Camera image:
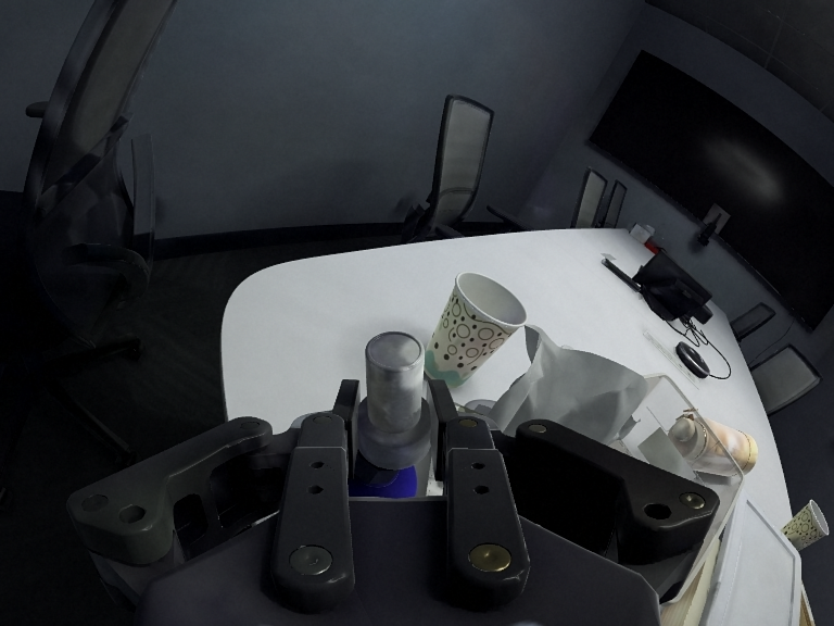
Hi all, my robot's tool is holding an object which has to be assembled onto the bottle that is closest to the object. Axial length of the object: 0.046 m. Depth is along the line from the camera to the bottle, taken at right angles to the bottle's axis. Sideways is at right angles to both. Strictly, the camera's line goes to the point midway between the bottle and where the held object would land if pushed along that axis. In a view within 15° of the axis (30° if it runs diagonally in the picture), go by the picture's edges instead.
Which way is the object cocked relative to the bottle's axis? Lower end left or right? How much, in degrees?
right, 20°
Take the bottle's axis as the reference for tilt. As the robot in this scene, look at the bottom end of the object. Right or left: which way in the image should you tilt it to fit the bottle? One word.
left
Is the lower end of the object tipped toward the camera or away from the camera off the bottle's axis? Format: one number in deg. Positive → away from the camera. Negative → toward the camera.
+11
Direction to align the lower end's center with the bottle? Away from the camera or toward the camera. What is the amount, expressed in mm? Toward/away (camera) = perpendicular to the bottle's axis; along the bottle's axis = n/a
toward, 1.6 mm
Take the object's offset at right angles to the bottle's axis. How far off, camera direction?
1.6 mm too far from the camera.
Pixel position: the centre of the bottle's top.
(382, 446)
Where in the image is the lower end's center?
(394, 438)
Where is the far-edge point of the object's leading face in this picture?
(409, 413)
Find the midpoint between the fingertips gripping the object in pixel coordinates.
(393, 406)
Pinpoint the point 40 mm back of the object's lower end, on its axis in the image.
(394, 363)
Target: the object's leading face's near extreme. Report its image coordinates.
(376, 466)
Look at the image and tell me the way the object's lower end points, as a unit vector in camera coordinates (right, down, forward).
[-0.05, 0.81, 0.59]
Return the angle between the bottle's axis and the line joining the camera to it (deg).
39°
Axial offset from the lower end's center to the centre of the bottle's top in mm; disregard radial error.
6.0 mm
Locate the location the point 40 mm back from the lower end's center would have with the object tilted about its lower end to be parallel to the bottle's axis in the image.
(442, 371)
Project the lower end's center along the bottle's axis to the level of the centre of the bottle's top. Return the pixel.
(388, 446)
